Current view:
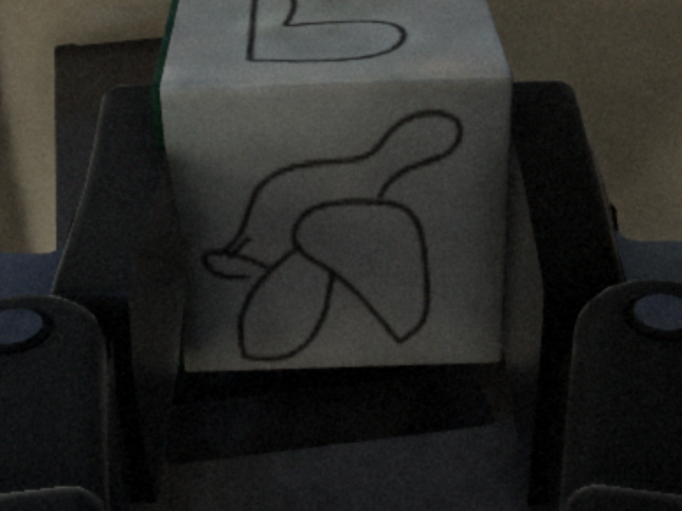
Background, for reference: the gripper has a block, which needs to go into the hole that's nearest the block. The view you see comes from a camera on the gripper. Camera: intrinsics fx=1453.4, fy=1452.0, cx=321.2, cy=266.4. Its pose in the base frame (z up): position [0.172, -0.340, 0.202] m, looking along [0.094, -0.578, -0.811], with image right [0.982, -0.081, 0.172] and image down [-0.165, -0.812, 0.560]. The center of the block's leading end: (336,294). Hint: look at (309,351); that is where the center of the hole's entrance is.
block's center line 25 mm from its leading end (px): (327,69)
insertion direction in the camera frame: [0.03, 0.82, 0.57]
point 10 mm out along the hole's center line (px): (306,273)
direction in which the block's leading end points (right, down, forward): [0.04, 0.87, 0.49]
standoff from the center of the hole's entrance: 6.2 mm
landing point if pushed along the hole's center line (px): (337,340)
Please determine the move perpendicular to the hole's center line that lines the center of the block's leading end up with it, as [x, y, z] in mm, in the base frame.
[-3.2, 0.2, 1.1]
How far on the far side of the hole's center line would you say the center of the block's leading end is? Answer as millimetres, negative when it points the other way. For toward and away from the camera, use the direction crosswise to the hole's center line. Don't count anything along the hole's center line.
1.6
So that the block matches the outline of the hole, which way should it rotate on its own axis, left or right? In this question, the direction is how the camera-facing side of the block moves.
right
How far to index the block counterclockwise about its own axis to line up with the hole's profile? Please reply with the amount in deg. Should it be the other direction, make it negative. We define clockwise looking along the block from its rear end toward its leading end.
9
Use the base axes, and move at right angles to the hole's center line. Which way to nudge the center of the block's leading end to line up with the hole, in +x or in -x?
-x
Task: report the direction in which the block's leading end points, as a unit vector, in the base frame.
[-0.06, -0.99, 0.10]
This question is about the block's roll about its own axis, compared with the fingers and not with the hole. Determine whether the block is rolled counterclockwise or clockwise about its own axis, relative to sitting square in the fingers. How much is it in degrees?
counterclockwise, 1°
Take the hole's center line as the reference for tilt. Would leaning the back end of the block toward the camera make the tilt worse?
No
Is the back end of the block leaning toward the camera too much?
No
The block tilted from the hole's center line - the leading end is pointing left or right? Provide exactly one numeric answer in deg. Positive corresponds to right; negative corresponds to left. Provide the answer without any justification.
0
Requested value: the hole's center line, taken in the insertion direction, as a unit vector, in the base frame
[-0.05, -1.00, 0.00]
